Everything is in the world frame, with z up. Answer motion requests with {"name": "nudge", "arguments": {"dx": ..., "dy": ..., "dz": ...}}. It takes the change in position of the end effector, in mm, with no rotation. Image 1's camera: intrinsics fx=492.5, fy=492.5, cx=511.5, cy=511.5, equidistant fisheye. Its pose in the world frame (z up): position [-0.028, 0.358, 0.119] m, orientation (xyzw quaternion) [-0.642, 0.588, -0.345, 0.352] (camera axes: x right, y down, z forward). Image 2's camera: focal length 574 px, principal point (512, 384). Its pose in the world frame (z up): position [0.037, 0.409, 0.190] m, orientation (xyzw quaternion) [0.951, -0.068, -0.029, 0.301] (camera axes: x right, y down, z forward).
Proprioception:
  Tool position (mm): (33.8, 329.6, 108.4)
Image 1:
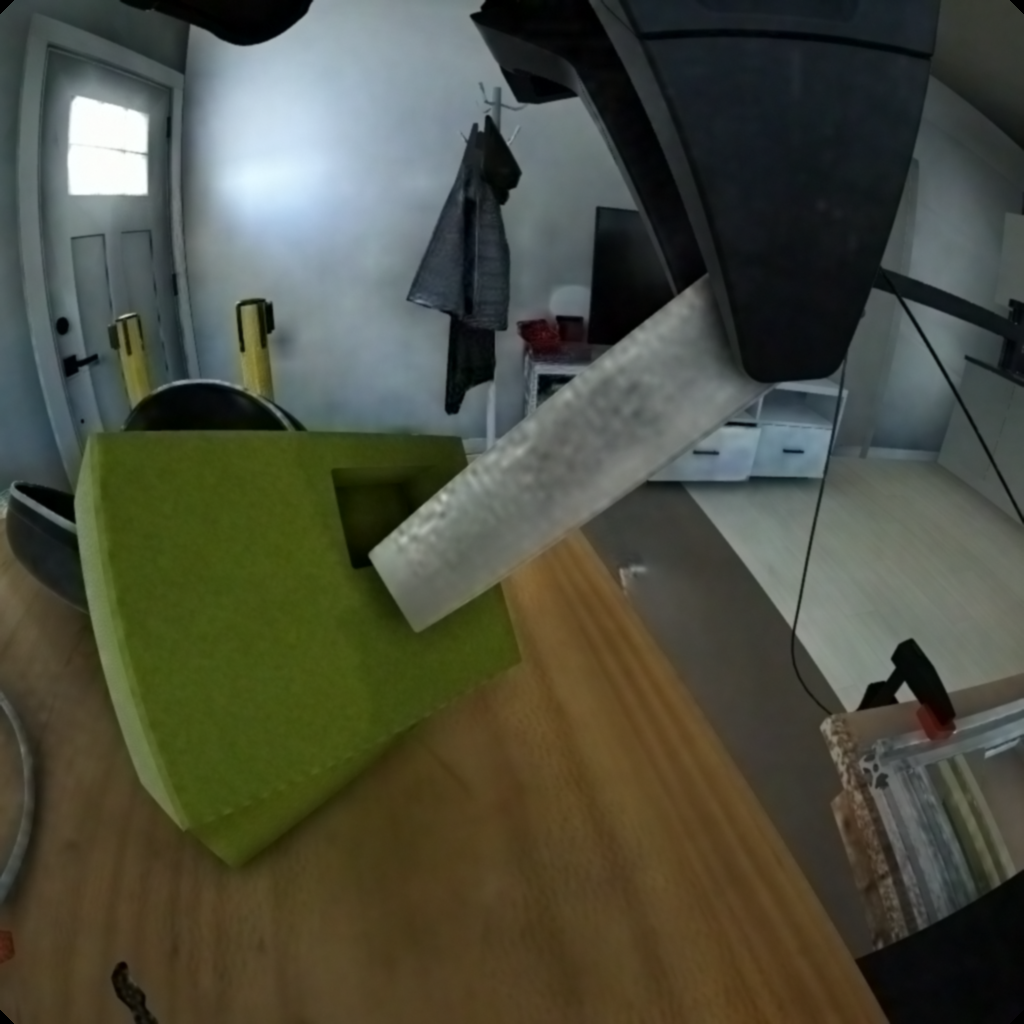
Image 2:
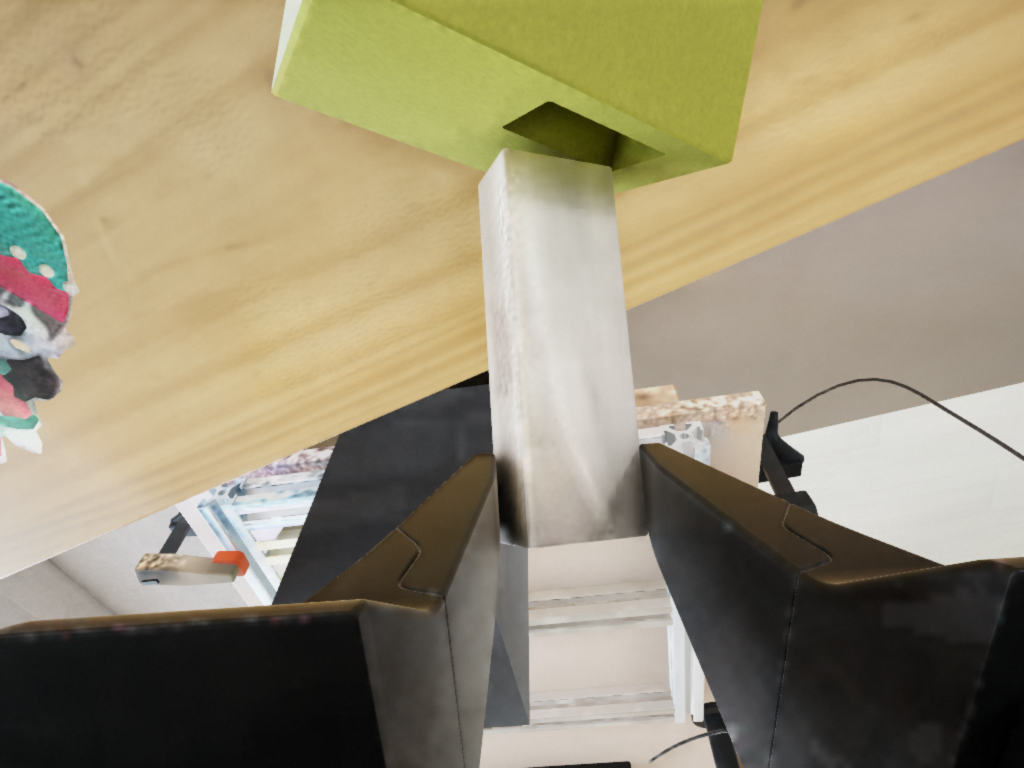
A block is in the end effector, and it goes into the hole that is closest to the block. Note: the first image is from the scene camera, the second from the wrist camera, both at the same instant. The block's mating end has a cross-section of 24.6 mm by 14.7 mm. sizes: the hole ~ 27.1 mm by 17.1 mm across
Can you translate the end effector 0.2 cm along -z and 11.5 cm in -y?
{"name": "nudge", "arguments": {"dx": 0.0, "dy": -115.0, "dz": -2.0}}
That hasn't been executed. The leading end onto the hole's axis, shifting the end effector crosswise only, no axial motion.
{"name": "nudge", "arguments": {"dx": 7.0, "dy": 4.0, "dz": 9.7}}
